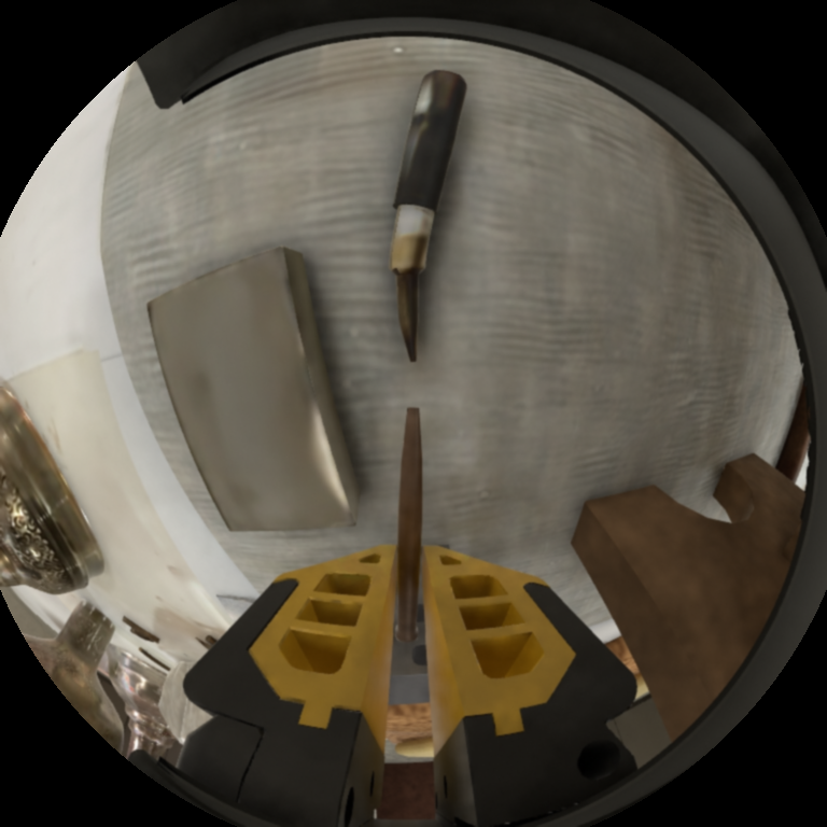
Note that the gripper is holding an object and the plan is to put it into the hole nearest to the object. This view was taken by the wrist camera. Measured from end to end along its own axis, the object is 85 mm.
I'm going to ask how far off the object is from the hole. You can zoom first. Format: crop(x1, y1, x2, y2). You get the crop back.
crop(330, 570, 450, 690)
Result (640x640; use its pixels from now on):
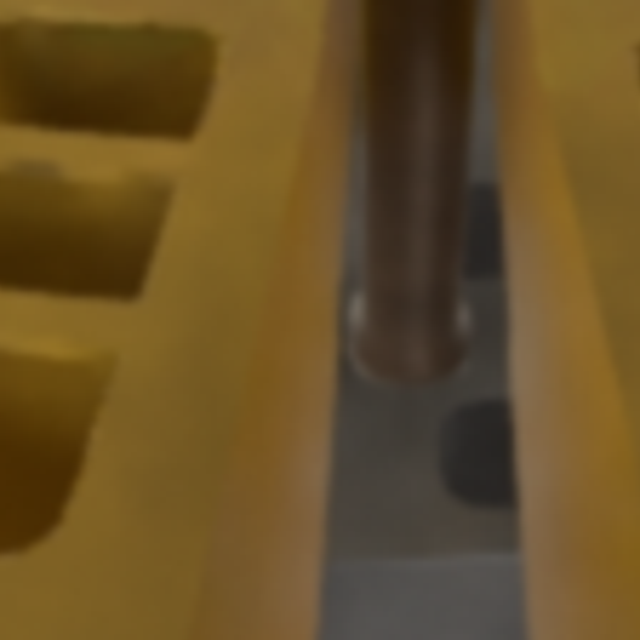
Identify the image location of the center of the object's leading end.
(409, 348)
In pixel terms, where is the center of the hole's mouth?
(502, 452)
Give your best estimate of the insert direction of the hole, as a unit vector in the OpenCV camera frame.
[-0.02, 0.92, 0.39]
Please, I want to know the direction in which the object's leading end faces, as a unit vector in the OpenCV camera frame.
[-0.03, 0.97, 0.24]
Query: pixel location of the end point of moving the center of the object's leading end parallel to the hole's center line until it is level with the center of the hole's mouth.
(408, 452)
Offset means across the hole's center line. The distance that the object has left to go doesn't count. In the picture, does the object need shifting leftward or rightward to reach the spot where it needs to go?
It needs shifting rightward.
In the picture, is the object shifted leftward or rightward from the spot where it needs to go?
It's shifted leftward.
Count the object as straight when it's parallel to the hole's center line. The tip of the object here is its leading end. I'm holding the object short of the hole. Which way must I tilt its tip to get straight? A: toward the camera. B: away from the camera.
B
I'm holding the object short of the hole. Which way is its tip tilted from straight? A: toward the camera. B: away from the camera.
A
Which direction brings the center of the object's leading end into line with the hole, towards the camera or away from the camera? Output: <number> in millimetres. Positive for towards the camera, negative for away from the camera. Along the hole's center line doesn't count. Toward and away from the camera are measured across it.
-0.5
